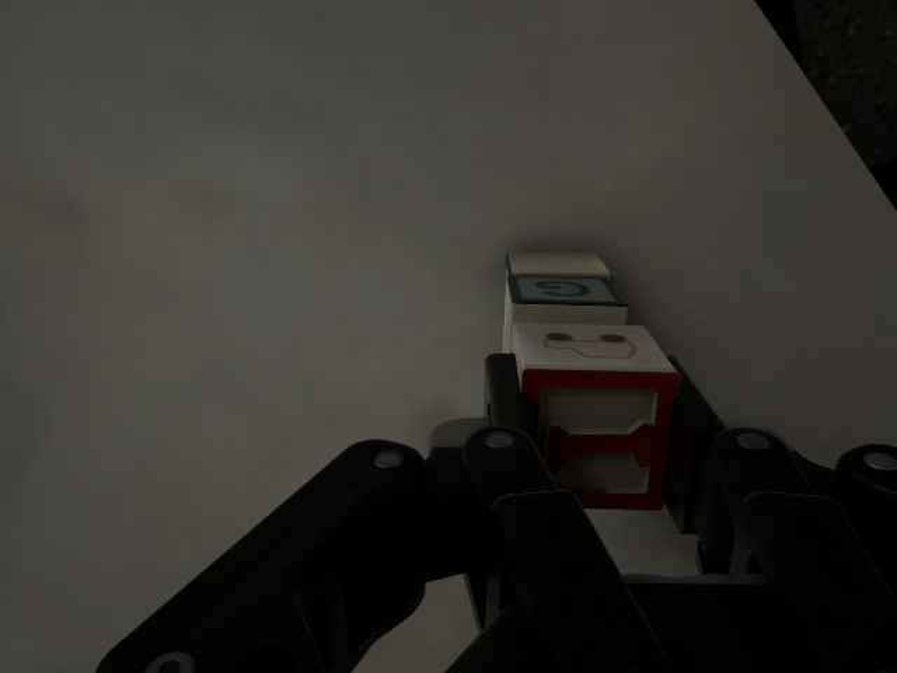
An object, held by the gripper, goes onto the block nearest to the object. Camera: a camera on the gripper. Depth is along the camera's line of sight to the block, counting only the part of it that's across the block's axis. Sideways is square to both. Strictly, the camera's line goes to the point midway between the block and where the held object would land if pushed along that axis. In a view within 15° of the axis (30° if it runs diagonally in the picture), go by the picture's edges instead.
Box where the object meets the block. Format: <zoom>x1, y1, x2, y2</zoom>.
<zoom>470, 280, 700, 510</zoom>
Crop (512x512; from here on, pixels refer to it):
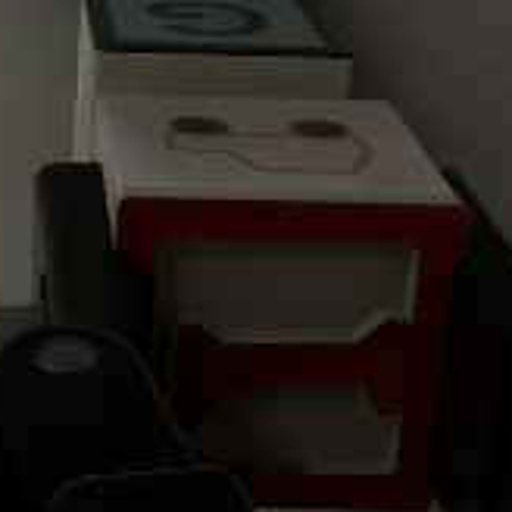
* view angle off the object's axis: 23 deg
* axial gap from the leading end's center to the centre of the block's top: 22.1 mm
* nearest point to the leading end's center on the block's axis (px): (241, 245)
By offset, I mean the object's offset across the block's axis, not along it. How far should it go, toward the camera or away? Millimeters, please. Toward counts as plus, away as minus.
-1.7 mm
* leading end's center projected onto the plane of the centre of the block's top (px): (208, 162)
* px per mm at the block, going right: 8.6
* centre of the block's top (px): (215, 174)
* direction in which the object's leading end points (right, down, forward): [0.02, -0.32, 0.95]
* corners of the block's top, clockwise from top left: (92, 45), (358, 53), (333, 297), (80, 289)
